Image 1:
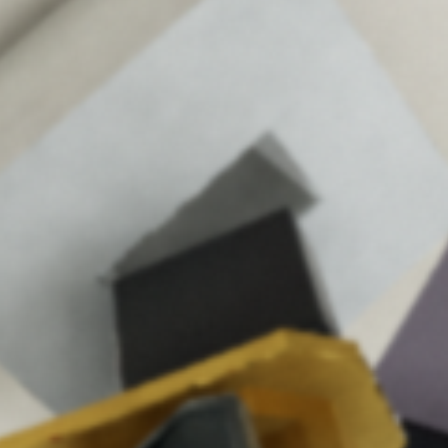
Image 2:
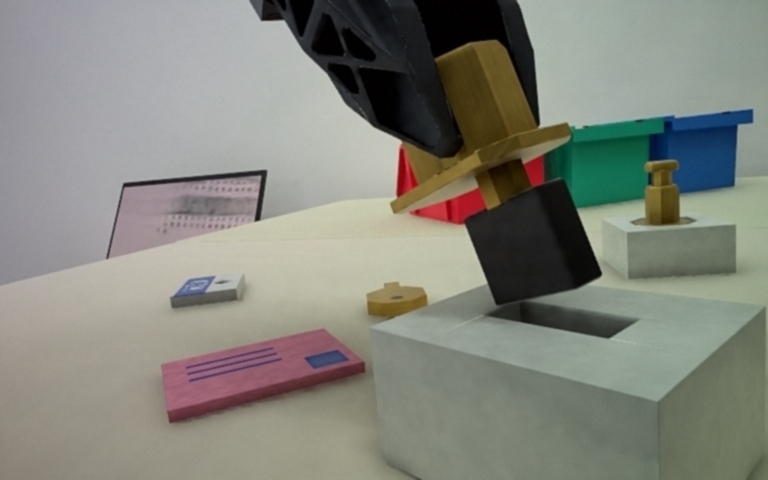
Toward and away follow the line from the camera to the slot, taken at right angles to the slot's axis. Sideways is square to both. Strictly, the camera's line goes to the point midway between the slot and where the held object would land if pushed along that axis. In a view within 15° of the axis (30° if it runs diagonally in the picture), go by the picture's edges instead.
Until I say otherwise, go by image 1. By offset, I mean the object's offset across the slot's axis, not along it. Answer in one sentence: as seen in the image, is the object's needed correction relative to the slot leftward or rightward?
Its needed correction is rightward.
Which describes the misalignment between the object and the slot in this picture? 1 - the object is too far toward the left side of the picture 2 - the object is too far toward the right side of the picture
1
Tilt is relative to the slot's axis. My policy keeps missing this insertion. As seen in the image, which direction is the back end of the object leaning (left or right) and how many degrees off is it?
Left, 19 degrees
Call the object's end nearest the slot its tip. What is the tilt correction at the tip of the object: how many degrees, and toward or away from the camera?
3° away from the camera
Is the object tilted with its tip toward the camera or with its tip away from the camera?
It's tilted 3° with its tip toward the camera.
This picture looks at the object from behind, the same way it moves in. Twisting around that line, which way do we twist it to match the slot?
Counterclockwise.
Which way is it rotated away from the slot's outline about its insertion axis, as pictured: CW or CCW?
CW
